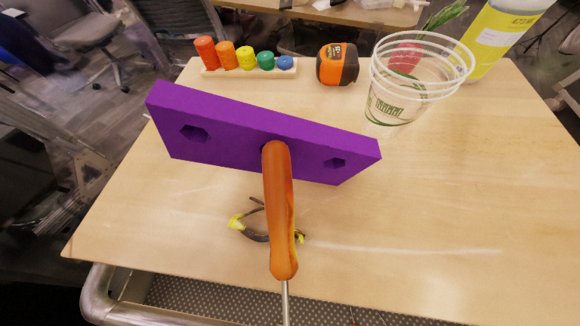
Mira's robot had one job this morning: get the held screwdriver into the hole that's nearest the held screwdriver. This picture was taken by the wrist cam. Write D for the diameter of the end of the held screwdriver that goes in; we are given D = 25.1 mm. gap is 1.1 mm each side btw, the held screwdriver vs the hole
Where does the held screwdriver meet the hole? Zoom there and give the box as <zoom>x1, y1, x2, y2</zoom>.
<zoom>220, 100, 370, 250</zoom>
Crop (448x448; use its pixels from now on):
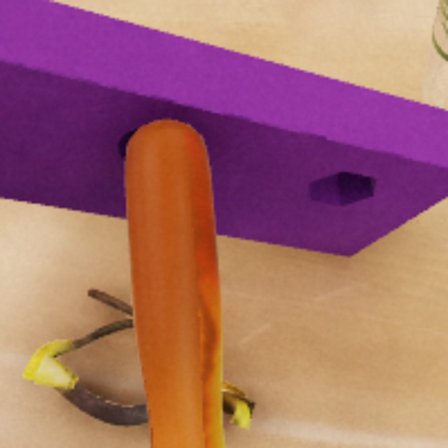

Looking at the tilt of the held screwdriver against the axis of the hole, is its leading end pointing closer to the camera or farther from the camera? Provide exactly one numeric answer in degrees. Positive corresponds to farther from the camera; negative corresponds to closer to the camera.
-16.1

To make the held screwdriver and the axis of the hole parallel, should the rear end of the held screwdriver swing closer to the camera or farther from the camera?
closer

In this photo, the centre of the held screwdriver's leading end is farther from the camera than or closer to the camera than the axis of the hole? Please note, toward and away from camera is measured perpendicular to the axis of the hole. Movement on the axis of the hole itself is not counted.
closer

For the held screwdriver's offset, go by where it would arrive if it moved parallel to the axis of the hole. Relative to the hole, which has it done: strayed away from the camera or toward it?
toward

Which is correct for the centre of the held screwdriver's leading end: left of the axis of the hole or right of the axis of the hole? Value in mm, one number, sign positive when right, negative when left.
1

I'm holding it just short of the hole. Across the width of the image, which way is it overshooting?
To the right.

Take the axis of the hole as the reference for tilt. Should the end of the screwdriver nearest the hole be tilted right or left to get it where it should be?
right

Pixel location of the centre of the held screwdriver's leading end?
[165, 123]

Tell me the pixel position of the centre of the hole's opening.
[158, 151]

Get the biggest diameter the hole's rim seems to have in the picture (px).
83 px

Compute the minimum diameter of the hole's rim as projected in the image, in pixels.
45 px

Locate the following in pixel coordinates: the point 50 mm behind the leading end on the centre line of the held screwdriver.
[174, 293]

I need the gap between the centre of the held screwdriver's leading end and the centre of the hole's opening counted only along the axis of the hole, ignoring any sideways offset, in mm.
2 mm

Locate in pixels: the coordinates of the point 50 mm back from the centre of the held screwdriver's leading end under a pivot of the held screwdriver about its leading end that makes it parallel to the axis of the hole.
[152, 284]

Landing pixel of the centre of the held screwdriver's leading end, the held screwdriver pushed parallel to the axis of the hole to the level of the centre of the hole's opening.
[165, 118]

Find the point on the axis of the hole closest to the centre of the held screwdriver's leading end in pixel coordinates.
[158, 156]
